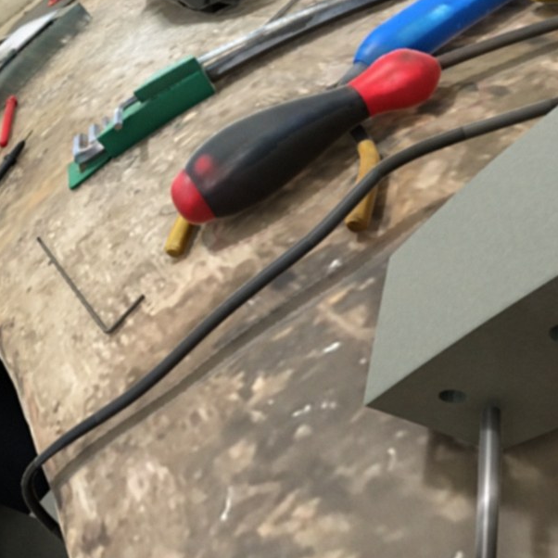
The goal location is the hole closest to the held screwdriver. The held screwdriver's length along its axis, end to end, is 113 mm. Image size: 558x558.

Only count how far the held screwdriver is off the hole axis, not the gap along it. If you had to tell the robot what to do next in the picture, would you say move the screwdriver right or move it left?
I'd say move it left.

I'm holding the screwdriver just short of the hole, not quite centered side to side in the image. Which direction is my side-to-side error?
Rightward.

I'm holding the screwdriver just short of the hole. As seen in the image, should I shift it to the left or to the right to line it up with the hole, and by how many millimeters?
To the left, 8.7 mm

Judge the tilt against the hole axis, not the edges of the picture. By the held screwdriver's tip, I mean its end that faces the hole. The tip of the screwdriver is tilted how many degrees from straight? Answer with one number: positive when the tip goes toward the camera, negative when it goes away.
-6°

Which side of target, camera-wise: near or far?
Far.

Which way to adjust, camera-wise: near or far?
Near.

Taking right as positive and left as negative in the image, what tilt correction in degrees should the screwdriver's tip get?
3°

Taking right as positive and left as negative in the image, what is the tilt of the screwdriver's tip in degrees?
-3°

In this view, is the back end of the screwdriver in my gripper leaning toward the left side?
No
